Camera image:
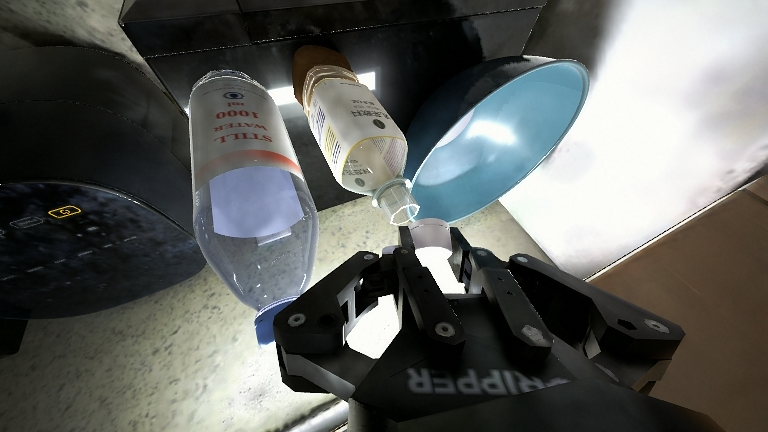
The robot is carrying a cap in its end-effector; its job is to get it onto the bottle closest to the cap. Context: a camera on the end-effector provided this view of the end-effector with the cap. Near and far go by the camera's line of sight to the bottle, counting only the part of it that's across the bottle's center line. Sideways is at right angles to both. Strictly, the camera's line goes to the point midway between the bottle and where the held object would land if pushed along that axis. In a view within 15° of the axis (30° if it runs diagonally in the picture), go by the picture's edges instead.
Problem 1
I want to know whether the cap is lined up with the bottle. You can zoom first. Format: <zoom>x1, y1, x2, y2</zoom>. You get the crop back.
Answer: <zoom>370, 180, 470, 280</zoom>
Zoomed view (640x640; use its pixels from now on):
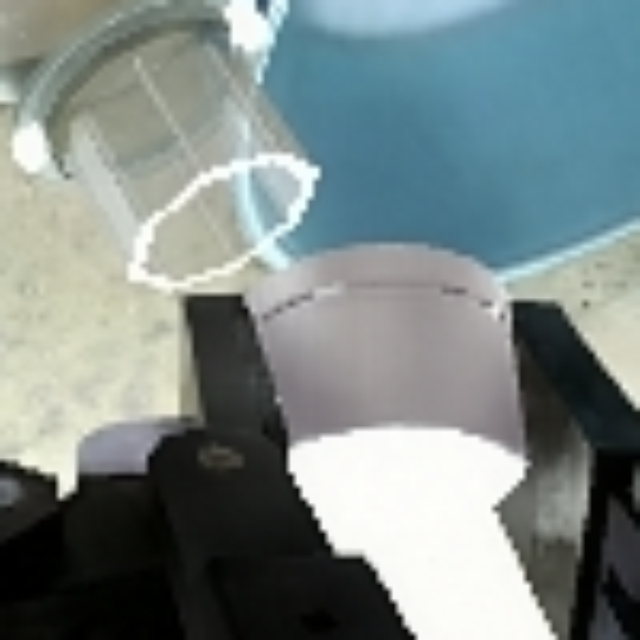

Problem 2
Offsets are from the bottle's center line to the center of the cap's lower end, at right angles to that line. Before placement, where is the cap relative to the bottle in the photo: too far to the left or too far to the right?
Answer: It's too far to the right.

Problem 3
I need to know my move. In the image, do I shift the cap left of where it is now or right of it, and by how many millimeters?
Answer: Left of it, 8.5 mm

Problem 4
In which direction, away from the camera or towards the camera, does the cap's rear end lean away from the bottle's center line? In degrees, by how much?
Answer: 11° towards

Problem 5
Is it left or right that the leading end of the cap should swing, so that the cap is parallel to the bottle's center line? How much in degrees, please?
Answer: 24° left

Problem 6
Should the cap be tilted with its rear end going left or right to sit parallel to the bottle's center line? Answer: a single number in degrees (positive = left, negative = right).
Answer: -24

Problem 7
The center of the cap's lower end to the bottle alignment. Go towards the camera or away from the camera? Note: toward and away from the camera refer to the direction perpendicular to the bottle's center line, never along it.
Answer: Towards
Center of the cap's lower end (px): [370, 313]
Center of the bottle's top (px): [222, 224]
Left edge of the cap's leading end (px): [243, 338]
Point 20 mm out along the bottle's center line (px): [312, 370]
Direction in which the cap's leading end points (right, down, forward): [0.01, -0.84, 0.54]
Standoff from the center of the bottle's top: 15.5 mm
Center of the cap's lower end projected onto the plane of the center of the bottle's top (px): [300, 205]
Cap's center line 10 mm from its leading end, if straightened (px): [418, 388]
